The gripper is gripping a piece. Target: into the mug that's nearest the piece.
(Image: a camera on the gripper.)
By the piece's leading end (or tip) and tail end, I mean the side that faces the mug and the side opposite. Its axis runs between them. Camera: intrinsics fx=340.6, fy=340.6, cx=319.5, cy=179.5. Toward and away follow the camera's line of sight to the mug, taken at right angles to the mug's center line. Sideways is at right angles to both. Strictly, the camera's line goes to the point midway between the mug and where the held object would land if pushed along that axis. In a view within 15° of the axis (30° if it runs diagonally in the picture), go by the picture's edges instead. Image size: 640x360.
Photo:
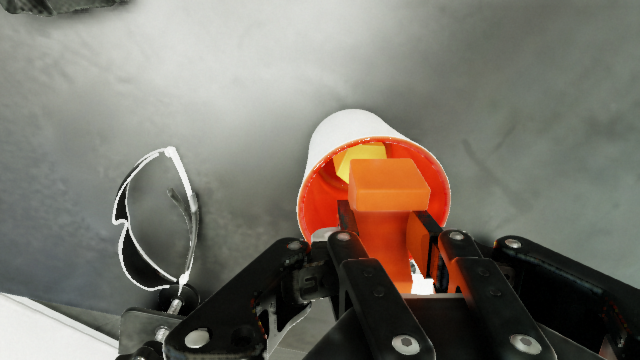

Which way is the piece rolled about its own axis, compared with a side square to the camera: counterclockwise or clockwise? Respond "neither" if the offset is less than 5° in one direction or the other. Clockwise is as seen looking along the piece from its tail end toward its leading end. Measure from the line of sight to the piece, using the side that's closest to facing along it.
clockwise
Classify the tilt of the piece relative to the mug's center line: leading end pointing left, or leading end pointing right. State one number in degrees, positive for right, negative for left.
+3
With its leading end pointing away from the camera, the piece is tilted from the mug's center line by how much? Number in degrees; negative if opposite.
-5
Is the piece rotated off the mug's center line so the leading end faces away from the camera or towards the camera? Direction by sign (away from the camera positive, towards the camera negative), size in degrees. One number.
-5
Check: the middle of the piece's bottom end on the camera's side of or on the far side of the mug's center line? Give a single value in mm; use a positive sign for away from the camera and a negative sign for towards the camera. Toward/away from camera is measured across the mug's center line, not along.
-12
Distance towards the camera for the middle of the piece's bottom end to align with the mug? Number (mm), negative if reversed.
-12
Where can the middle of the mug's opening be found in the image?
(374, 210)
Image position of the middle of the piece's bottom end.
(375, 211)
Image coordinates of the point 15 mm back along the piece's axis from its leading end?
(380, 228)
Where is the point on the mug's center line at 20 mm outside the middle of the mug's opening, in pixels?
(381, 229)
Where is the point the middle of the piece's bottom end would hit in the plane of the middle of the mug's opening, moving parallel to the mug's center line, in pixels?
(368, 194)
